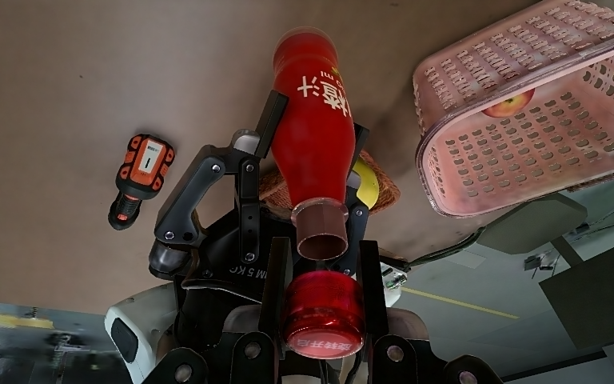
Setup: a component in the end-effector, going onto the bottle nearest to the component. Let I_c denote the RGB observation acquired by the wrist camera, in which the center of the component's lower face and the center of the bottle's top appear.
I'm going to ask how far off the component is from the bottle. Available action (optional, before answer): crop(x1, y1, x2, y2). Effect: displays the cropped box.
crop(210, 140, 430, 360)
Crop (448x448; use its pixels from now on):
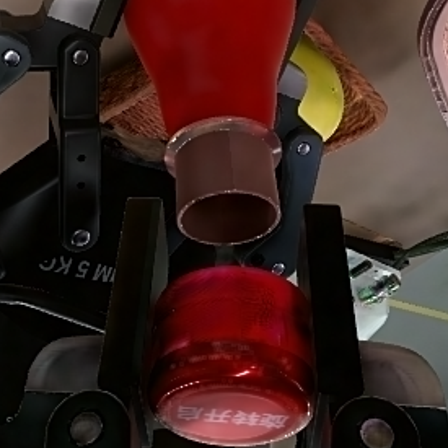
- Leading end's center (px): [232, 310]
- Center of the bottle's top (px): [229, 219]
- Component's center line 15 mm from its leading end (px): [232, 391]
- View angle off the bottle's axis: 59°
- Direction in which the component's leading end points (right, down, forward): [0.04, -0.66, 0.75]
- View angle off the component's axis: 59°
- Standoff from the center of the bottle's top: 27.8 mm
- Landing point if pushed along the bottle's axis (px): [220, 183]
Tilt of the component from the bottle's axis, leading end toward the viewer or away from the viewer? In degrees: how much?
Away, 8°
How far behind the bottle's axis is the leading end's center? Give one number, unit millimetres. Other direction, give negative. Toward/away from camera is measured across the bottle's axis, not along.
-15.0
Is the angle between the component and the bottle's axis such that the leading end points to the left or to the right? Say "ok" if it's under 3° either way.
Right
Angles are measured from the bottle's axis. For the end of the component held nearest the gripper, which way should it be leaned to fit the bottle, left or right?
right
